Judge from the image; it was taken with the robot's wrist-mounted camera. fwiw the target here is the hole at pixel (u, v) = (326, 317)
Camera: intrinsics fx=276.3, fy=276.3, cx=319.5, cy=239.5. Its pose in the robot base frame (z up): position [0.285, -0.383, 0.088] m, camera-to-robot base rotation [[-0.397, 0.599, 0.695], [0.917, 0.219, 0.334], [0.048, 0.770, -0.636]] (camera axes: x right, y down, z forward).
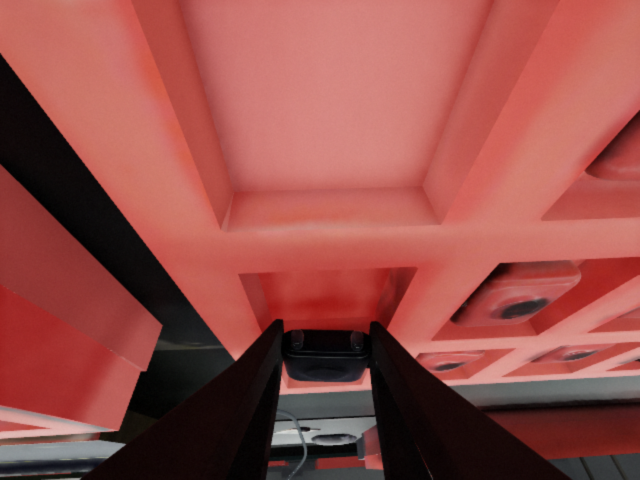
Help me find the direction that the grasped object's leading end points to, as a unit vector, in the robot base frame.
[-0.02, 0.07, -1.00]
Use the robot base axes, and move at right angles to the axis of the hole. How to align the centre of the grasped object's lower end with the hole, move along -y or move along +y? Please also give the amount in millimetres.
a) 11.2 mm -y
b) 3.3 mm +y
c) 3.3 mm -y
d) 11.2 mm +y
a
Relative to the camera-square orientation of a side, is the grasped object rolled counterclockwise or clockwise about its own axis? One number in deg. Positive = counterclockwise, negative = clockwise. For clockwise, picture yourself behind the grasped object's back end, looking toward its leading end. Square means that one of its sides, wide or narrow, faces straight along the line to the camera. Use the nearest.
-1
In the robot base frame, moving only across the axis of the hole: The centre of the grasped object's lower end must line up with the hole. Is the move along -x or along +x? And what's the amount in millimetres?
-x, 25.5 mm
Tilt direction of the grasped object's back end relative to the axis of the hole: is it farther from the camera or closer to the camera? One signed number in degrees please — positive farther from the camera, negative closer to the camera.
-1
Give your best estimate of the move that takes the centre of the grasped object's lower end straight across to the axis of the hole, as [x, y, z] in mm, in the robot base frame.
[-25.5, -11.2, 0.0]
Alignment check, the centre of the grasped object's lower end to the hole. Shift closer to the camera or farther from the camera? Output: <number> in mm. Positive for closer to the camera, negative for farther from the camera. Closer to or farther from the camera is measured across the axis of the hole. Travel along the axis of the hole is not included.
27.9
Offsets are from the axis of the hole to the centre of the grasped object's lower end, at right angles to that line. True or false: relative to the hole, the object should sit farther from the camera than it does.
False
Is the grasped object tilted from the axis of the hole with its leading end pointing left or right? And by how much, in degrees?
right, 4°
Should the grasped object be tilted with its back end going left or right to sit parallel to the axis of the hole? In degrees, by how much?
right, 4°
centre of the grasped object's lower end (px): (325, 347)
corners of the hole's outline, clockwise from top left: (235, 272), (419, 265), (380, 343), (268, 349)
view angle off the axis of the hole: 66°
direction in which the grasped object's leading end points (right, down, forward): [0.02, -0.76, 0.65]
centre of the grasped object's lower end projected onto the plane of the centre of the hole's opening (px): (325, 344)
